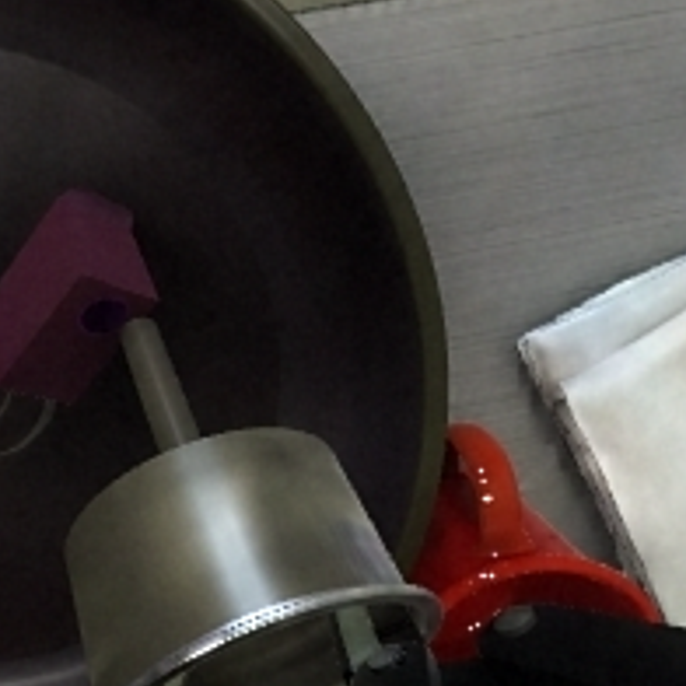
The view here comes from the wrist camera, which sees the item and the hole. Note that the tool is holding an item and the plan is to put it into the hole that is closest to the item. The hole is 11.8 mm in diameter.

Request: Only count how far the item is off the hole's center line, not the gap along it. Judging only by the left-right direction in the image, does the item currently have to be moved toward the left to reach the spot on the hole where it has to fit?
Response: Yes

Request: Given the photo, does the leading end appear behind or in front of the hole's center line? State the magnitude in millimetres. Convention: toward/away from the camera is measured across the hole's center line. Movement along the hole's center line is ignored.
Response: 8.6 mm behind

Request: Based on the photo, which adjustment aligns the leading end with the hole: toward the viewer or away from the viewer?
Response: toward

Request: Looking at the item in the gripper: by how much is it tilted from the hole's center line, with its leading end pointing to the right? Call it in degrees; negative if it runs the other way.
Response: -0.1
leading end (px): [138, 331]
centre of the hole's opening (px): [104, 316]
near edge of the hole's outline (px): [98, 300]
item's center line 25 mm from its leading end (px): [165, 405]
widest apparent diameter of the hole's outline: 48 px
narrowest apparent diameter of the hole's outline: 33 px
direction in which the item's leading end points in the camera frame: [-0.34, -0.70, 0.63]
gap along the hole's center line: 0.6 mm
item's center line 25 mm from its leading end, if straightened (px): [165, 404]
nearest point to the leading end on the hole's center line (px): [105, 318]
